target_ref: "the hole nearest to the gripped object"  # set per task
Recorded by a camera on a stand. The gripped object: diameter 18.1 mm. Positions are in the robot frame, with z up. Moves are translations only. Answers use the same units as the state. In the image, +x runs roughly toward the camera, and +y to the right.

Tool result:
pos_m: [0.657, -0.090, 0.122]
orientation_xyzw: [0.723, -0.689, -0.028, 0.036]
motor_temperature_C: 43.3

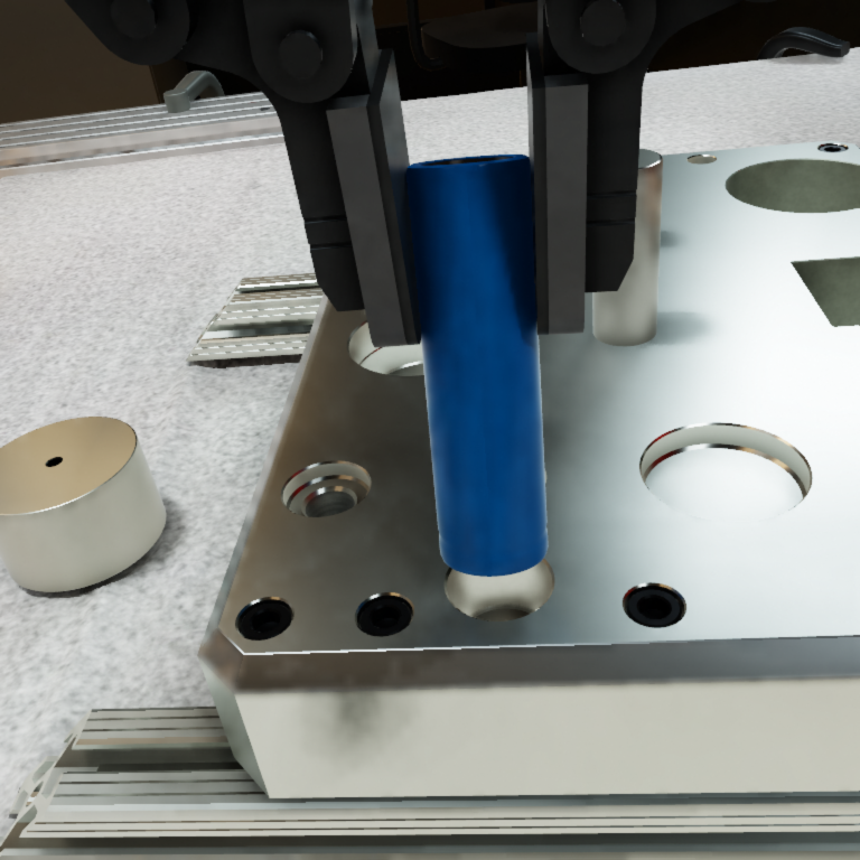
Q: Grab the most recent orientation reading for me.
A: [0.723, -0.689, -0.028, 0.036]
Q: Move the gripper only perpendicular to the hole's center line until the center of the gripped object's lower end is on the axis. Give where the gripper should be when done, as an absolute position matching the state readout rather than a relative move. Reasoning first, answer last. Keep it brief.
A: Now at [0.657, -0.090, 0.122]
Move by [-0.002, 0.000, 0.000]
x: 0.657 - 0.002 = 0.655
y: -0.090 + 0.000 = -0.090
z: 0.122 + 0.000 = 0.122
Final answer: [0.655, -0.090, 0.122]
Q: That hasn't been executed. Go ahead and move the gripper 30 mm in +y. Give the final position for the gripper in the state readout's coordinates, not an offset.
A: [0.657, -0.060, 0.122]
